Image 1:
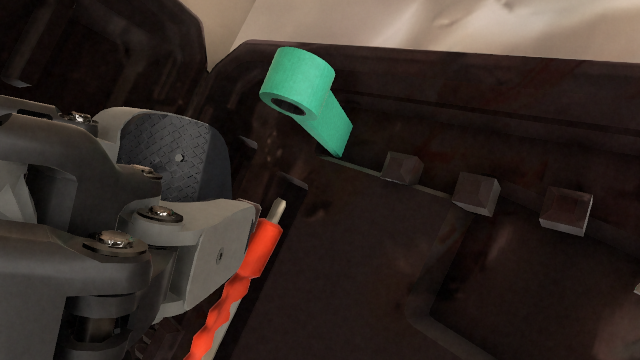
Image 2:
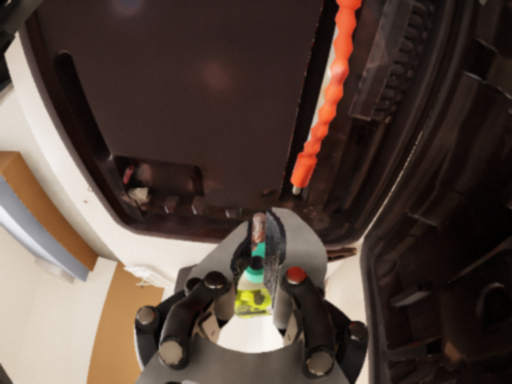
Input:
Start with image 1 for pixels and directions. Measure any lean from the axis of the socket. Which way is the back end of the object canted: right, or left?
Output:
It's canted right.

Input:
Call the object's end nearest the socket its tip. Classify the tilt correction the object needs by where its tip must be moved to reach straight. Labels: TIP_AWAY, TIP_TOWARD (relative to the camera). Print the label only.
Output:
TIP_AWAY

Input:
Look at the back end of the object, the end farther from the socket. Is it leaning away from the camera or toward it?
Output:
Away

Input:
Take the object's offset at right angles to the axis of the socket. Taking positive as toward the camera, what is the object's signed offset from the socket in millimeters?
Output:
-3 mm

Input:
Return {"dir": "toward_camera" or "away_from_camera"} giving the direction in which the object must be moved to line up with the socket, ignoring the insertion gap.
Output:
{"dir": "toward_camera"}
